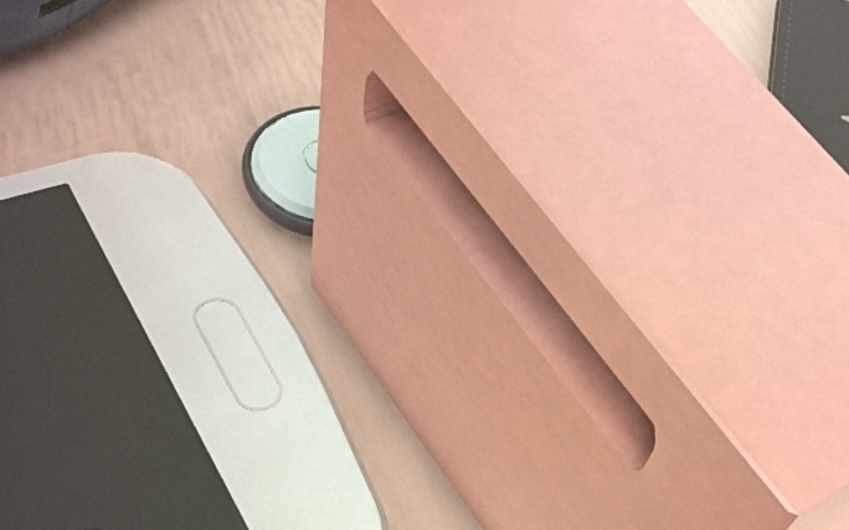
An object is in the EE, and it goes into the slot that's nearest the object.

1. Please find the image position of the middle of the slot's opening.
(497, 261)
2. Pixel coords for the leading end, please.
(304, 346)
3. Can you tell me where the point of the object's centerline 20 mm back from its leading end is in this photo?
(141, 406)
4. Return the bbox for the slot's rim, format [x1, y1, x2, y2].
[363, 73, 653, 470]
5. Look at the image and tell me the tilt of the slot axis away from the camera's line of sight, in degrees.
63
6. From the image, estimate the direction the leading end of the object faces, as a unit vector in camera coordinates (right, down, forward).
[0.79, -0.35, 0.51]
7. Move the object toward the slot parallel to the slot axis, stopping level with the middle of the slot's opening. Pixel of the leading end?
(510, 257)
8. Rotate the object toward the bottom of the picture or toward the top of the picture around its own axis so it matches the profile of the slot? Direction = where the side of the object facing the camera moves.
up
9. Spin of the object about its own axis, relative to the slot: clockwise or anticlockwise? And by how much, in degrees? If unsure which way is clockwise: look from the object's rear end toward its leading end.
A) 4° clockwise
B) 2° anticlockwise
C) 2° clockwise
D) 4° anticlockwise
A
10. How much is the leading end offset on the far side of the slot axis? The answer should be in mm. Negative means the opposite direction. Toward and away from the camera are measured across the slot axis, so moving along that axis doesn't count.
-4.1
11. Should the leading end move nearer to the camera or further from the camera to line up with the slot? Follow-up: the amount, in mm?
4.1 mm further
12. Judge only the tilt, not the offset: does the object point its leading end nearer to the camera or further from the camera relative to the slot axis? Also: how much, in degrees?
1° nearer
